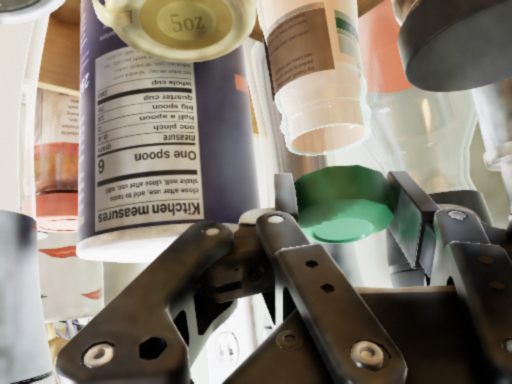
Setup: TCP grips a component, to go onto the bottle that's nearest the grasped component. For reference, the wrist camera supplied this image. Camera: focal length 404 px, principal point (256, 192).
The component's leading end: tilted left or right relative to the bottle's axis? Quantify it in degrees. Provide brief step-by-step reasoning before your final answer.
Leading end at (336, 192)
10 mm back along its center line: (339, 214)
If it were straight, that would be at (340, 216)
The difference has a component of 0.5 px left
At about 2.57 px/mm, that's 0.5 / 2.57 = 0.2 mm
Its tail end leans asin(0.2 / 10) = 1° that way, so its leading end points right
So: 1 degree right
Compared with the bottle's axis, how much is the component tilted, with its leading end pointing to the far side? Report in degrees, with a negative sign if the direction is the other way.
16
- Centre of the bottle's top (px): (328, 141)
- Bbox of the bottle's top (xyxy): [286, 123, 371, 156]
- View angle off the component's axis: 61 degrees
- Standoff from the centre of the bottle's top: 21.2 mm
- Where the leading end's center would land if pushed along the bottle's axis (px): (329, 143)
